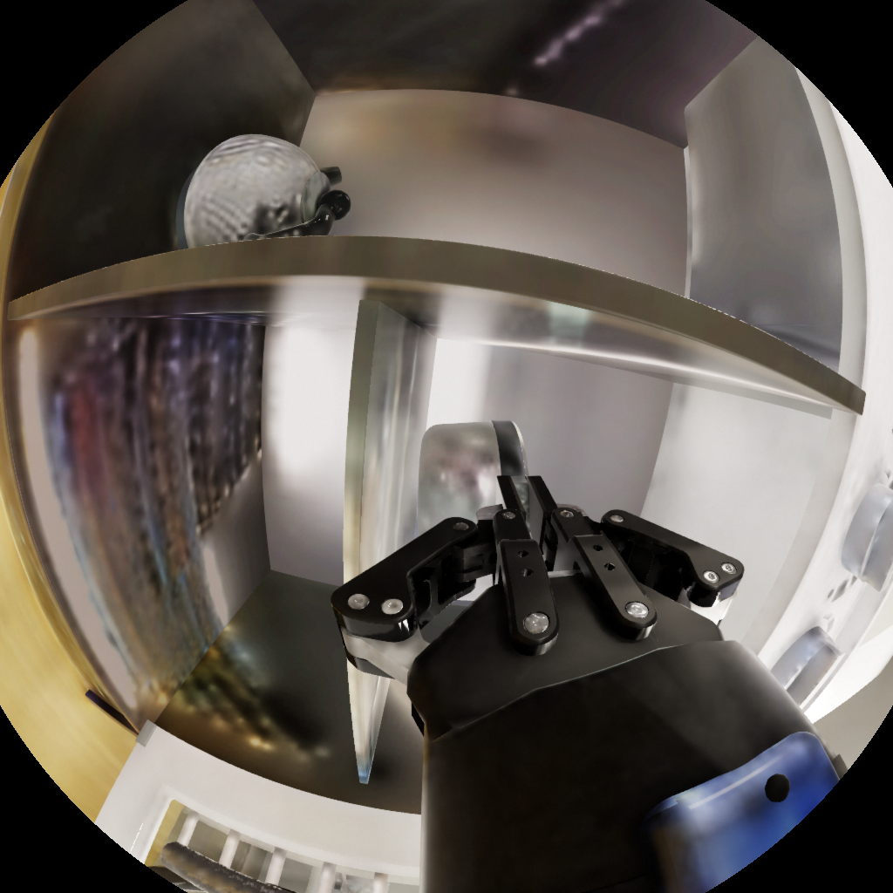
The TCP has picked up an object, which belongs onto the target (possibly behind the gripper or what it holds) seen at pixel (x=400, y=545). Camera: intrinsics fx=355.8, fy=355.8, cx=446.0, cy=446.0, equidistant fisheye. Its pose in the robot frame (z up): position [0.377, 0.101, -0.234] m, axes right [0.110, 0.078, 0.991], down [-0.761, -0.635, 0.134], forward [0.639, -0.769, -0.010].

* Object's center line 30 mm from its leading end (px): [468, 511]

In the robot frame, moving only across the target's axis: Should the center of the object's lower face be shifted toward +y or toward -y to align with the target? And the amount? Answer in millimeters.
-y, 22.0 mm
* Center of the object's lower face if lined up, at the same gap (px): [419, 548]
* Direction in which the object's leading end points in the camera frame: [-1.00, 0.01, 0.01]
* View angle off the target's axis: 84 degrees
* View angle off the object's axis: 86 degrees
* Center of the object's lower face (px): [423, 511]
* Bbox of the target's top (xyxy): [367, 297, 437, 785]
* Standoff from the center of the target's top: 13.5 mm
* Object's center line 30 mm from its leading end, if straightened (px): [467, 517]

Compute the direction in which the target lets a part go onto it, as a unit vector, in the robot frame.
[0.00, 0.00, -1.00]

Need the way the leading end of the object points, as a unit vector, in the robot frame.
[-0.11, -0.09, -0.99]
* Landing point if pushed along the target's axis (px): [404, 508]

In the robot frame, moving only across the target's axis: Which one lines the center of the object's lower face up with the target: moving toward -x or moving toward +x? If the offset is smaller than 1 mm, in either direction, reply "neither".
-x

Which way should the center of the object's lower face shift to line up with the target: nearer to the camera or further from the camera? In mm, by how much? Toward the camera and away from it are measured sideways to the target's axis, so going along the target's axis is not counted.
Can't tell exactly from this view: probably between 6.0 mm further and 33.0 mm further. A closer look or another angle would help.

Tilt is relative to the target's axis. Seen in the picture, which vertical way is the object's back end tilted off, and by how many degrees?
Up, 8°

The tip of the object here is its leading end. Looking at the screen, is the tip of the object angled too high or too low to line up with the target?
Too low

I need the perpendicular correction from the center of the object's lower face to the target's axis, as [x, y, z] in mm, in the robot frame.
[-18.3, -22.0, 0.0]
